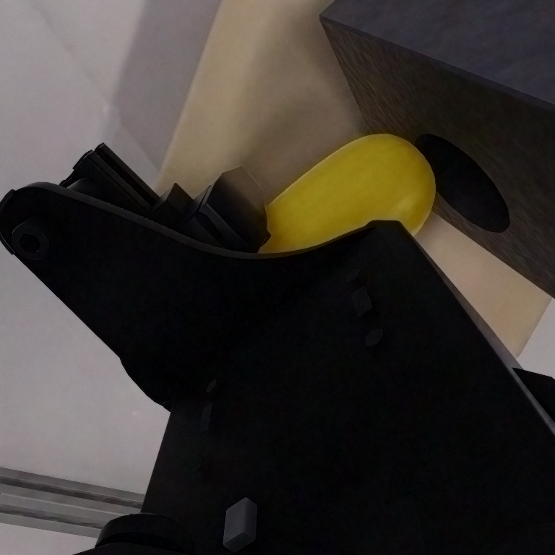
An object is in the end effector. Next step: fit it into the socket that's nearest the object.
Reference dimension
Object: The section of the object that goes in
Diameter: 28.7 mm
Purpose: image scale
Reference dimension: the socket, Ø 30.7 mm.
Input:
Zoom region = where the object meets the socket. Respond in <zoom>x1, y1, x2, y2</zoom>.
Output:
<zoom>230, 20, 550, 340</zoom>
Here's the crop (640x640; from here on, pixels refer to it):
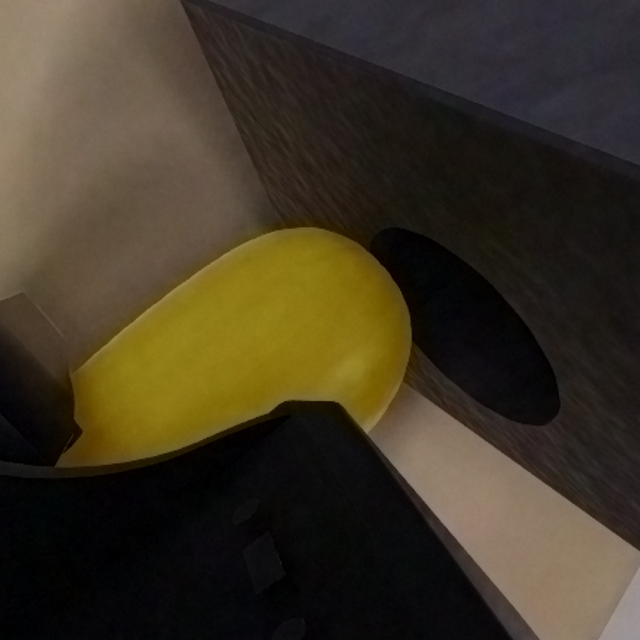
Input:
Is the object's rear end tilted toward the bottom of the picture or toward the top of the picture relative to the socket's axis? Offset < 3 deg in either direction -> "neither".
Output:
neither
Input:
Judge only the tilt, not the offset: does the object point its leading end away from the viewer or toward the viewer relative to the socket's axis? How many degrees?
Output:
4 deg toward
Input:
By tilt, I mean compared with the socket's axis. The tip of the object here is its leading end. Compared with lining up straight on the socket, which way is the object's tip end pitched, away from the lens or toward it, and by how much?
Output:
Toward the lens, 4°
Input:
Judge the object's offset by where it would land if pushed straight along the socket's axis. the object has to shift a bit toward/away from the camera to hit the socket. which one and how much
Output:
toward, 3.7 mm
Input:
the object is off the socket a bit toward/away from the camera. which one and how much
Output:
away, 3.7 mm
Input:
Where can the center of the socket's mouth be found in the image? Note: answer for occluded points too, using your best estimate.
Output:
(458, 329)
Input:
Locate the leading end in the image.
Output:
(377, 269)
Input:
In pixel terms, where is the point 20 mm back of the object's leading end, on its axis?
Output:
(256, 377)
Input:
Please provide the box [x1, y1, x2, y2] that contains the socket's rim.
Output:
[369, 227, 559, 425]
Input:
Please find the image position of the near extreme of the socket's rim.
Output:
(505, 299)
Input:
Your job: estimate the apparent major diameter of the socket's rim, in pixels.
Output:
257
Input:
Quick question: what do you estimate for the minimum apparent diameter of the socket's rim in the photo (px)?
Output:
96
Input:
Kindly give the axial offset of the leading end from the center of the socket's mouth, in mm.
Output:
1.1
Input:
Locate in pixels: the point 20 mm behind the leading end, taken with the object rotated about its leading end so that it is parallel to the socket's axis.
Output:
(256, 374)
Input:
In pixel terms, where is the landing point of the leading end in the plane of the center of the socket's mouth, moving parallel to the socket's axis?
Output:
(384, 263)
